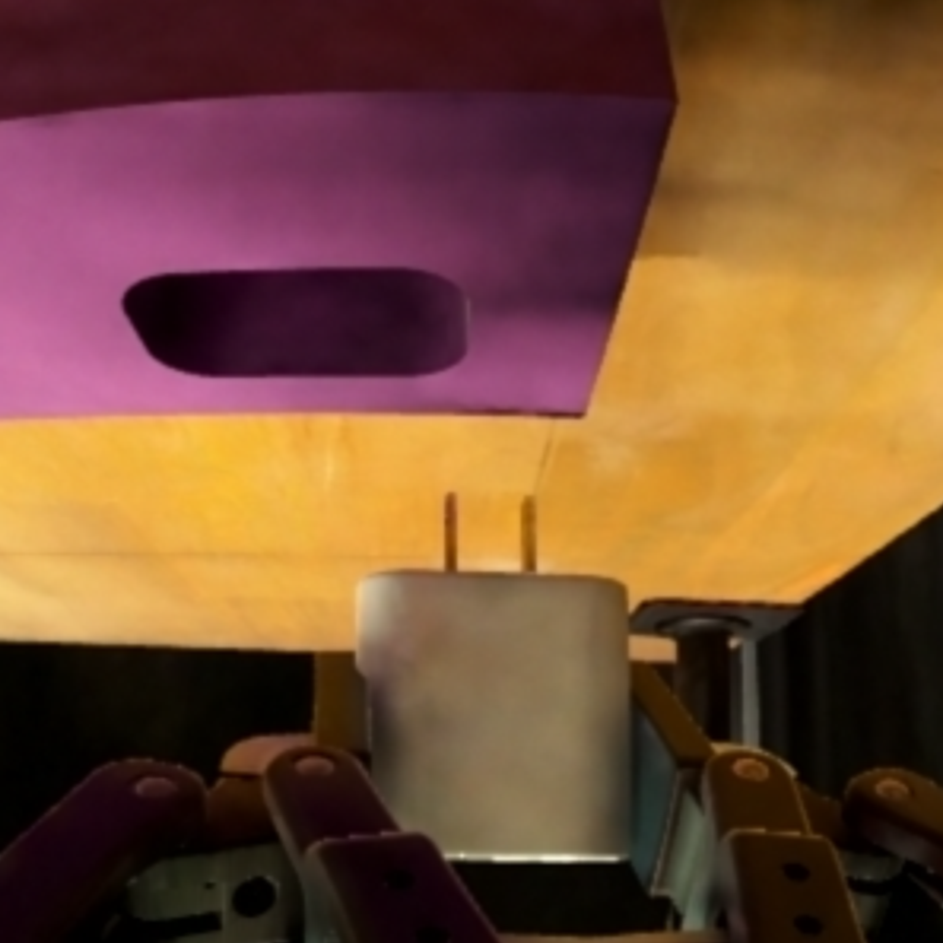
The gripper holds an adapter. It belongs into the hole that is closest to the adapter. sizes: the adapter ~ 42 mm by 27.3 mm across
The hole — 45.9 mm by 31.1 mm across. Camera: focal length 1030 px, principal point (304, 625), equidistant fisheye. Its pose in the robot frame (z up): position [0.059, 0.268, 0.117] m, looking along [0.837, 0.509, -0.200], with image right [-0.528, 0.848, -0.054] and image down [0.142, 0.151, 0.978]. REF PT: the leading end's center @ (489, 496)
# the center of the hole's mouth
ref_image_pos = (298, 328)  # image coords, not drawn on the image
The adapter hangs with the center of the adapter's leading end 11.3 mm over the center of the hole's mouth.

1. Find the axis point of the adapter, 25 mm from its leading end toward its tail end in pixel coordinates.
(489, 647)
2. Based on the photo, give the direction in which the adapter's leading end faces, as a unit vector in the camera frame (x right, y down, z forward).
[0.04, -0.98, 0.20]
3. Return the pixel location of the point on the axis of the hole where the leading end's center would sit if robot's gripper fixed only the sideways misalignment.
(293, 403)
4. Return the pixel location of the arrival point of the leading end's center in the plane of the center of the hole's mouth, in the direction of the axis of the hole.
(489, 432)
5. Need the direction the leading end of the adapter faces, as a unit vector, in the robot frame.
[0.01, -0.01, -1.00]
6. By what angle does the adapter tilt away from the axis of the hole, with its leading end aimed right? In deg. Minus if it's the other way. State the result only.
-1
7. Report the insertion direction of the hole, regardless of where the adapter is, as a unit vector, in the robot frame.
[0.00, 0.00, -1.00]
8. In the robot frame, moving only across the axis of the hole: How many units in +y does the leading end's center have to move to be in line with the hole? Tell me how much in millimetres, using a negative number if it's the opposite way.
-43.8
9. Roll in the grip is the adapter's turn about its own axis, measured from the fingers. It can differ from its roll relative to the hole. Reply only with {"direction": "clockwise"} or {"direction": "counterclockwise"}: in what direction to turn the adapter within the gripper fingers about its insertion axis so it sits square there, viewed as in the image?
{"direction": "clockwise"}
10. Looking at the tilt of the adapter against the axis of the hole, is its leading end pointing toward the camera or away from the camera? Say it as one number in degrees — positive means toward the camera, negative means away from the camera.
0
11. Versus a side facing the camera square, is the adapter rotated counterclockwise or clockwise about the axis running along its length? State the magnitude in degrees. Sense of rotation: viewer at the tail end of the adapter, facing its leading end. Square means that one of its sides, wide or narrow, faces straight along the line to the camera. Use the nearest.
Clockwise, 7°
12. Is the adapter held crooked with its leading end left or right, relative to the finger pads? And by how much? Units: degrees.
Right, 1°
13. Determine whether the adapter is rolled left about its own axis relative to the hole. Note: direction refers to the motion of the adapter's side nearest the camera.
No
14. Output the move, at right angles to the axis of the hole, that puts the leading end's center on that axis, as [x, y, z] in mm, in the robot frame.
[-11.0, -43.8, 0.0]
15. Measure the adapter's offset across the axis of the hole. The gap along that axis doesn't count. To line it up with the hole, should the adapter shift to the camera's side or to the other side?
the camera's side
